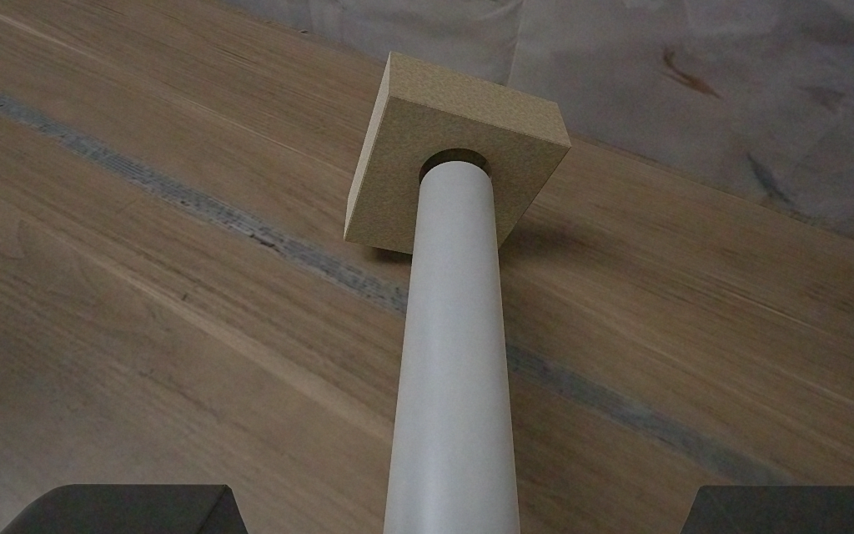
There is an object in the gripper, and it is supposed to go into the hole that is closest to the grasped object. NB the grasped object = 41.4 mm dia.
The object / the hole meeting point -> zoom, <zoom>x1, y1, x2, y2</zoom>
<zoom>230, 30, 660, 460</zoom>
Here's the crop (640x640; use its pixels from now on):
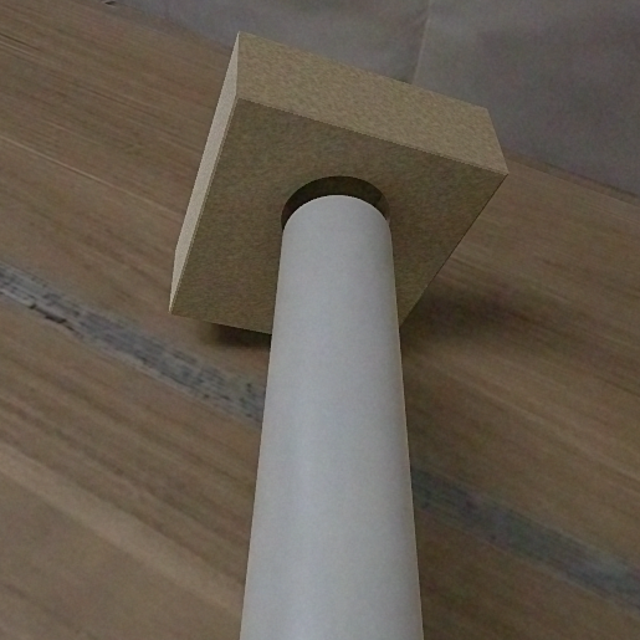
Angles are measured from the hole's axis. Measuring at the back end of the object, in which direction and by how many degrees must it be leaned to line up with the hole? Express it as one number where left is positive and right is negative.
-4°
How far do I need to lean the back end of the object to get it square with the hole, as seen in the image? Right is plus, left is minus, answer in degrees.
4°
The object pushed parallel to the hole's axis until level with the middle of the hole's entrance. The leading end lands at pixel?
x=334, y=219
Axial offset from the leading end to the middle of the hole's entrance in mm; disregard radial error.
11 mm
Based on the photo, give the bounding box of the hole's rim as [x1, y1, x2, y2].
[281, 176, 390, 259]
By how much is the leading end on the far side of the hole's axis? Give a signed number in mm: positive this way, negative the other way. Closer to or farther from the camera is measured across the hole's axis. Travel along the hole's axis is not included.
0
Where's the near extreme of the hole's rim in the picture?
x=331, y=176
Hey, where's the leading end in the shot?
x=336, y=239
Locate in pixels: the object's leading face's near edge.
x=332, y=193
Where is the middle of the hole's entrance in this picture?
x=335, y=220
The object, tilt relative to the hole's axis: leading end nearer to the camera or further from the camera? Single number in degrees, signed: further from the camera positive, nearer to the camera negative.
8
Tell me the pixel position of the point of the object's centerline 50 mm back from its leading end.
x=335, y=328
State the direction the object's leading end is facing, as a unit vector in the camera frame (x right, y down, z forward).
[0.05, -0.71, 0.71]
